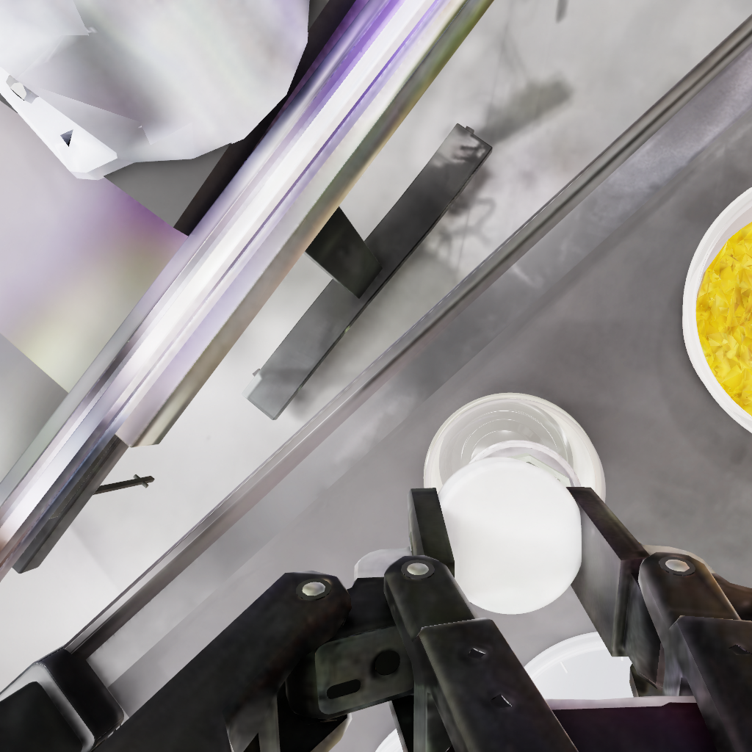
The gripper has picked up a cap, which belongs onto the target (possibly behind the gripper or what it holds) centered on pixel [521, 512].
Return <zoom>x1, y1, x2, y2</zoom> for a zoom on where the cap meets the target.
<zoom>330, 310, 640, 620</zoom>
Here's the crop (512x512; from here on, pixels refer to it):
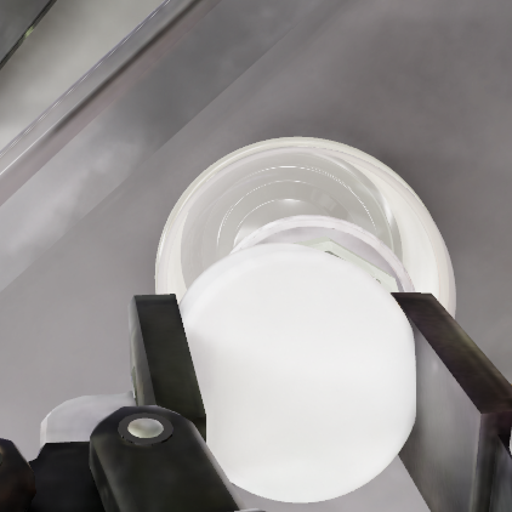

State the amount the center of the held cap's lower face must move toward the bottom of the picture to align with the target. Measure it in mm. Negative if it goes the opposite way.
-2.6

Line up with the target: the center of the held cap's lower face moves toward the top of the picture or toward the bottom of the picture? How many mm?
2.6 mm up

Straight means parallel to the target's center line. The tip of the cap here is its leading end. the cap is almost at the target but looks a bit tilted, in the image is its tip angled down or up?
its tip is angled down.

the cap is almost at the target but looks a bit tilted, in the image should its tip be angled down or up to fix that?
its tip should be angled up.
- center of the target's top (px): [317, 335]
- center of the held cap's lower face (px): [281, 359]
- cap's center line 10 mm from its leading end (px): [293, 370]
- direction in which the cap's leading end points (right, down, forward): [0.01, 0.08, 1.00]
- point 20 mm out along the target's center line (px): [326, 359]

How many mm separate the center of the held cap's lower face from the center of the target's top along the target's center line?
Unclear when looking along the axis: roughly 0 to 19 mm. A side view would settle it.
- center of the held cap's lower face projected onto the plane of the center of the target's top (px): [279, 351]
